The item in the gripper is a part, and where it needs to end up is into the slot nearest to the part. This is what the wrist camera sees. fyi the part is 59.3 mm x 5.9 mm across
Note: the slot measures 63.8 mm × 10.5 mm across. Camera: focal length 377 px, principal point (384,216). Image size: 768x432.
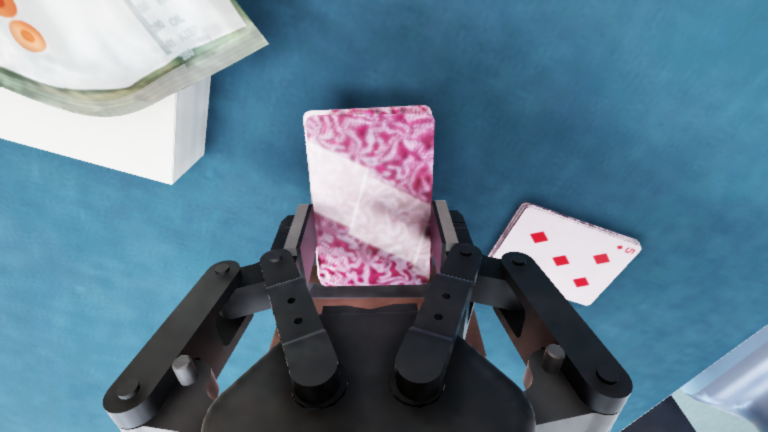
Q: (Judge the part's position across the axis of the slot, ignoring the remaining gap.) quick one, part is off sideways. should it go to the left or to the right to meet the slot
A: to the left

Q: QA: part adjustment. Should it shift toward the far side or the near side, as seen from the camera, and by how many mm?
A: Near side, 4 mm

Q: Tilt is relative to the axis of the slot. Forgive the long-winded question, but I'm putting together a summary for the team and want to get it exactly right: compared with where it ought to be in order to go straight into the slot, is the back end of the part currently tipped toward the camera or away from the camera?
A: Away

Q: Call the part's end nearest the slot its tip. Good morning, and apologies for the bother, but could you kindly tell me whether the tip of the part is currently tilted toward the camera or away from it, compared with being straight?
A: Toward

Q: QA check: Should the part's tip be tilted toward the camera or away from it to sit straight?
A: The tip should be tilted 11° away from the camera.
